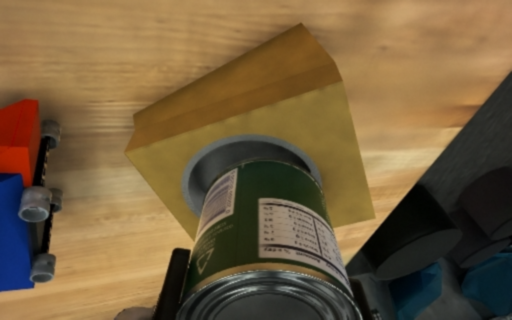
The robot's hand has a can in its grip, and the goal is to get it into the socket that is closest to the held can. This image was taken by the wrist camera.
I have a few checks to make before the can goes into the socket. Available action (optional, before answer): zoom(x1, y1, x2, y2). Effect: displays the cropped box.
zoom(160, 50, 430, 320)
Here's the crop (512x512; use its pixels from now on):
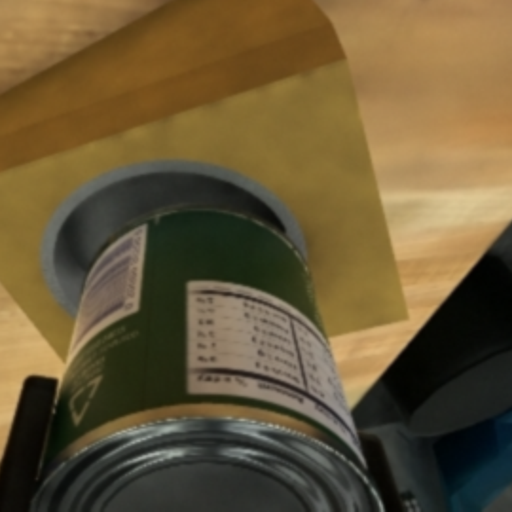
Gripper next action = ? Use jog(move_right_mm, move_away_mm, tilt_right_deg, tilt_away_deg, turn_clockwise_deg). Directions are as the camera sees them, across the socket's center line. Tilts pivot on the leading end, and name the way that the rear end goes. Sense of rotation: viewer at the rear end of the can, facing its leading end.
jog(-6.9, -6.5, 0, 11, 0)
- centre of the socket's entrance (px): [173, 268]
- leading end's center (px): [197, 304]
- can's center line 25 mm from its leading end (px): [199, 363]
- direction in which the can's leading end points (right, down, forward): [0.00, -0.47, 0.88]
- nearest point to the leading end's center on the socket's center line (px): [173, 288]
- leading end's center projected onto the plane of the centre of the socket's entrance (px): [197, 284]
